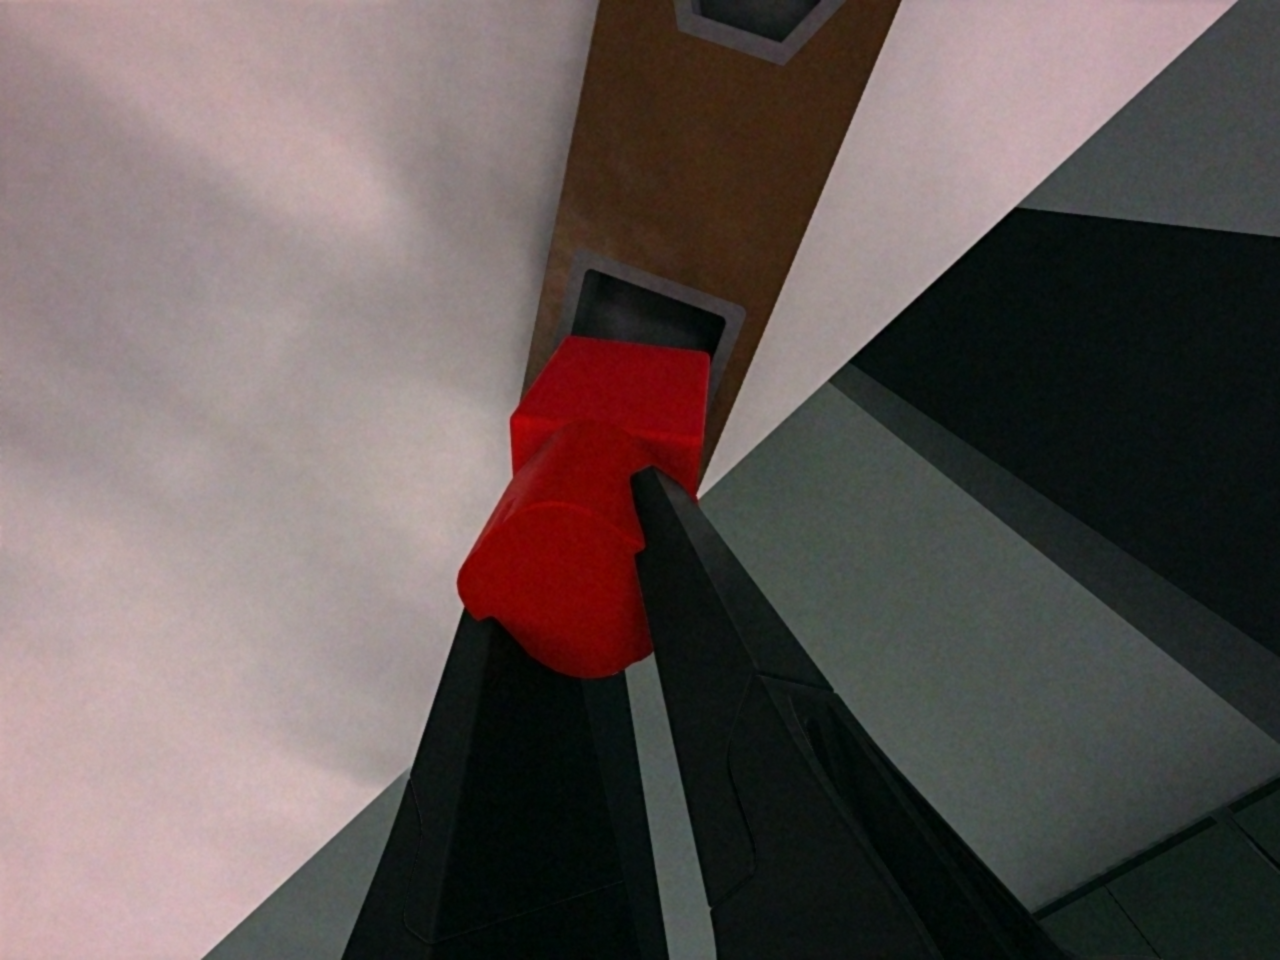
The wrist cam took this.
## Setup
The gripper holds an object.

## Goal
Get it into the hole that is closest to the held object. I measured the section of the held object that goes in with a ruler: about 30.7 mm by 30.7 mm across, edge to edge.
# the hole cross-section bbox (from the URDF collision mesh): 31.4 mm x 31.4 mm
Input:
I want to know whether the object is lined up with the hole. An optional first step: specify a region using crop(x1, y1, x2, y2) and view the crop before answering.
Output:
crop(440, 130, 930, 620)
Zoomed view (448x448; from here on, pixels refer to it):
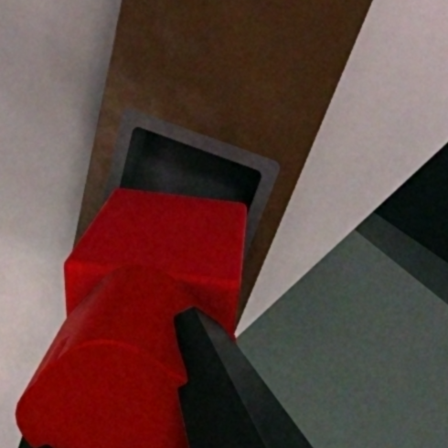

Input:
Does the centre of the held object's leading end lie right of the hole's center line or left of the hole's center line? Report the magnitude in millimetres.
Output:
right, 0.4 mm

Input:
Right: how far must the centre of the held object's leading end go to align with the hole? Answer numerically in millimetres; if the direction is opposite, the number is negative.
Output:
-0.4

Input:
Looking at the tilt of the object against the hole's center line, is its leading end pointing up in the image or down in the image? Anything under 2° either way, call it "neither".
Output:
up

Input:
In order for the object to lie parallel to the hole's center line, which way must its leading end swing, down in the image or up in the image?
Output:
down

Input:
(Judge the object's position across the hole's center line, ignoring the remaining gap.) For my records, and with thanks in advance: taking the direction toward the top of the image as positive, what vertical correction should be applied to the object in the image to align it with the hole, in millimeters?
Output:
+9.2 mm

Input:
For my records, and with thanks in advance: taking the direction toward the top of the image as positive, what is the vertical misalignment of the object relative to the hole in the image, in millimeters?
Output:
-9.2 mm

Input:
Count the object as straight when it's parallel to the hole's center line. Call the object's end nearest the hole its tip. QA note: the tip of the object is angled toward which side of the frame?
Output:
Left

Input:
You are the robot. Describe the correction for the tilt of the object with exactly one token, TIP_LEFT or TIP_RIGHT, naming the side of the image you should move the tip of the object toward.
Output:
TIP_RIGHT

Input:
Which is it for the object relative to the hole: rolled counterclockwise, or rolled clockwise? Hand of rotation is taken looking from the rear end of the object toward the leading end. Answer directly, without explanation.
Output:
counterclockwise

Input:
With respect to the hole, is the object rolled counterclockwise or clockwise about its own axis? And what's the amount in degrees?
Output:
counterclockwise, 11.5°

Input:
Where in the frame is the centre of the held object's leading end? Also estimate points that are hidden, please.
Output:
(175, 255)

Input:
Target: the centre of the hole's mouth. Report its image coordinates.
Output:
(179, 211)

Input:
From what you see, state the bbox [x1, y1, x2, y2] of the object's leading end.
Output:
[112, 186, 247, 317]

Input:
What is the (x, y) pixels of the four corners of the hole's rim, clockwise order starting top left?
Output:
(133, 125), (263, 172), (219, 289), (105, 246)

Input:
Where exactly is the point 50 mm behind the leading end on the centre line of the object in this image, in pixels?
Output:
(131, 392)

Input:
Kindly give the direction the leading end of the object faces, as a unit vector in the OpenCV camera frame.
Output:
[0.13, -0.55, 0.83]

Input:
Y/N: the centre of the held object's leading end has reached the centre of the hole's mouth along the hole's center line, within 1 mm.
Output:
no

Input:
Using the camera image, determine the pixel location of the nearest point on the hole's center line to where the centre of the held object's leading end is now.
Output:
(173, 218)

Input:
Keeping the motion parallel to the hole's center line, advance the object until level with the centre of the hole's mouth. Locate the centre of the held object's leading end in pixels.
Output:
(180, 247)
